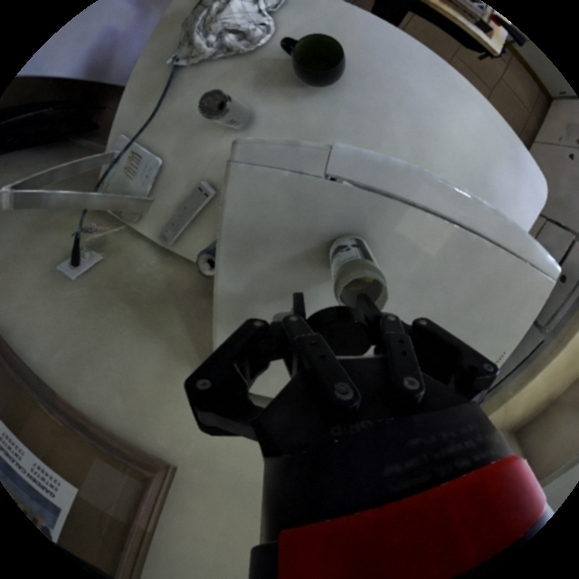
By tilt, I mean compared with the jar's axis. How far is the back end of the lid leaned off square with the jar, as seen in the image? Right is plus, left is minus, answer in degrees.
2.9°
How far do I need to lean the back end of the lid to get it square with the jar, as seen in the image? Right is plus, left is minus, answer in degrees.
-2.9°
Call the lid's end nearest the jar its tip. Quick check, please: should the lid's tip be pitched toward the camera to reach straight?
No
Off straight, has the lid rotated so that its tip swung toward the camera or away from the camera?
Toward the camera
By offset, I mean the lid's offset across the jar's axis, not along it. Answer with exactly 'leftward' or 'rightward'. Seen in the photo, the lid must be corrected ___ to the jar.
rightward
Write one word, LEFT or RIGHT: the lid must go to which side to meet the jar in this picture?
RIGHT
